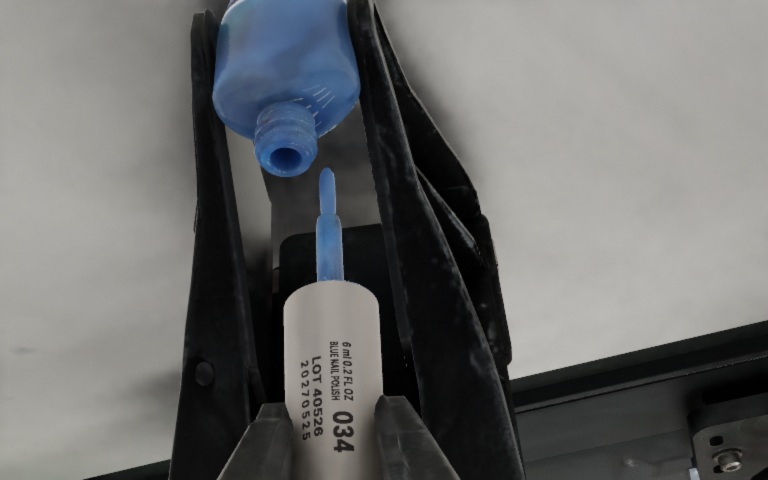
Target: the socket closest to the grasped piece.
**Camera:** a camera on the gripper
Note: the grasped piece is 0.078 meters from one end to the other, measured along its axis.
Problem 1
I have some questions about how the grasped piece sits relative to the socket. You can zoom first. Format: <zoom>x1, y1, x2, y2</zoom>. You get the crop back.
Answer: <zoom>240, 100, 410, 270</zoom>
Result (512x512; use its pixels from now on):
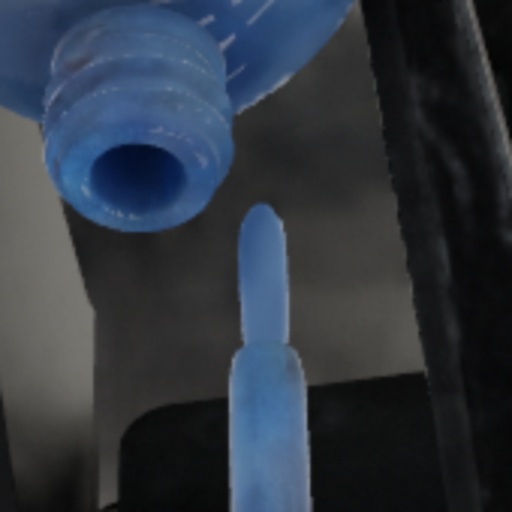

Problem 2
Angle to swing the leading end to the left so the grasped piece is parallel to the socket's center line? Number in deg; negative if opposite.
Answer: 1

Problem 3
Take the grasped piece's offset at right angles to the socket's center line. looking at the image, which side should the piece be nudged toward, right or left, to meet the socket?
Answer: left

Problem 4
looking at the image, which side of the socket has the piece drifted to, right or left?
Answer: right

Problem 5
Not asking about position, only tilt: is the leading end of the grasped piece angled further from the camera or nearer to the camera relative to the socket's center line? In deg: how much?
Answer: 1 degree further

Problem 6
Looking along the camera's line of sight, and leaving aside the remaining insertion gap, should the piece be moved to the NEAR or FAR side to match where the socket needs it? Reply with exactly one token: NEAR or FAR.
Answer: NEAR

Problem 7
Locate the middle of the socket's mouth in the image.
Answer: (138, 179)

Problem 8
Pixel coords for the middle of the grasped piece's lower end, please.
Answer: (261, 210)

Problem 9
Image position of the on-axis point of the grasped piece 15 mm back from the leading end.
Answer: (266, 379)

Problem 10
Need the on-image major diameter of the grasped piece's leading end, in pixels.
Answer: 41

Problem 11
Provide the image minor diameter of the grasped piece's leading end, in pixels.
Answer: 29

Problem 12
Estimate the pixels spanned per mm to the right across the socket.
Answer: 15.1

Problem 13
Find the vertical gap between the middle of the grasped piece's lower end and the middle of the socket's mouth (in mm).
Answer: 2

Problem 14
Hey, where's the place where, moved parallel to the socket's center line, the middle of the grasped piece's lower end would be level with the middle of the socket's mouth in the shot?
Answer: (260, 192)
